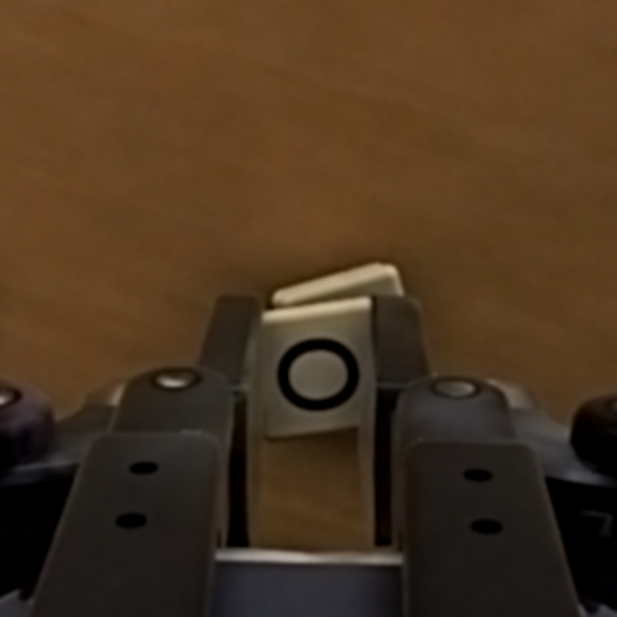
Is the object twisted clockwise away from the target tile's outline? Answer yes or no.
Yes

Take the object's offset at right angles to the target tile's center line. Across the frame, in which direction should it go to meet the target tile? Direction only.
right

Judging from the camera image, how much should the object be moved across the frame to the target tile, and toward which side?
5.3 mm toward the right

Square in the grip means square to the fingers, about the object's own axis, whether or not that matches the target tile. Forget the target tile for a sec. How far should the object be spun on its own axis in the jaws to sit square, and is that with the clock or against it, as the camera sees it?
10 degrees with the clock

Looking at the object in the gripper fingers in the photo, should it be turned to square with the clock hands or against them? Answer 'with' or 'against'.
with

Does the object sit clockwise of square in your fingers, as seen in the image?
No
